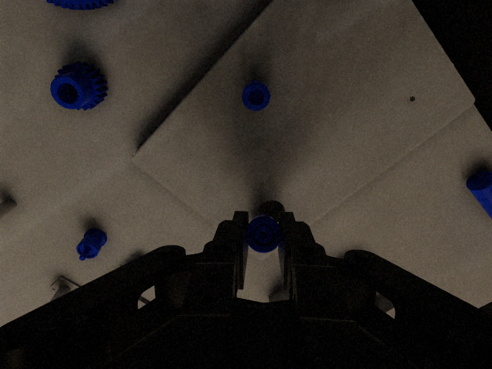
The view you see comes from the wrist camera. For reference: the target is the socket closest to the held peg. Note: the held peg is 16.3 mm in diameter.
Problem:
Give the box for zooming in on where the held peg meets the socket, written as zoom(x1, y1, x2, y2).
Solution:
zoom(200, 160, 360, 320)
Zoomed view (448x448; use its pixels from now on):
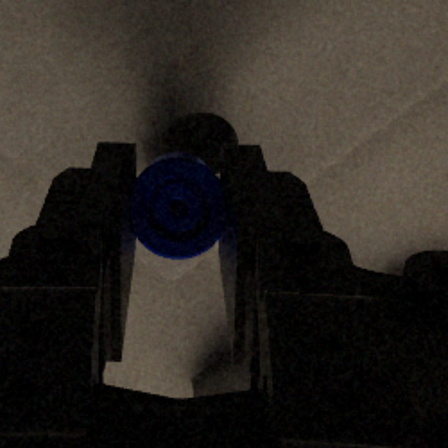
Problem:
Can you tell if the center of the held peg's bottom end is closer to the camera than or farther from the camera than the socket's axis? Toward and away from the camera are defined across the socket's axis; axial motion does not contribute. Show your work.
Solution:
Leading end at [177, 189], socket at [198, 145]
Gap along the axis ≈ 5.2 mm
Pushed straight in, it lands at [176, 175]
Its miss has a component of 27.2 px farther from the camera
Scale that way ≈ 3.78 px/mm
Offset = 27.2 / 3.78 = 7.2 mm
Answer: farther
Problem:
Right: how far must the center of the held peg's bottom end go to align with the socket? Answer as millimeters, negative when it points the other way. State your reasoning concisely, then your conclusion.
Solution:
Leading end at [177, 189], socket at [198, 145]
Gap along the axis ≈ 5.2 mm
Pushed straight in, it lands at [176, 175]
Its miss has a component of 25.0 px left
Scale that way ≈ 4.6 px/mm
Offset = 25.0 / 4.6 = 5.4 mm
Answer: 5.4
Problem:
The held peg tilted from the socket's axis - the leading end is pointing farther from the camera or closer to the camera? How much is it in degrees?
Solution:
farther, 33°
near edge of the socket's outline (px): [195, 112]
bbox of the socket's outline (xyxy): [160, 112, 237, 177]
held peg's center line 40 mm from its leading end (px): [177, 204]
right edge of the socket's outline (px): [238, 142]
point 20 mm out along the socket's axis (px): [205, 203]
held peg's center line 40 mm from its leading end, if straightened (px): [188, 327]
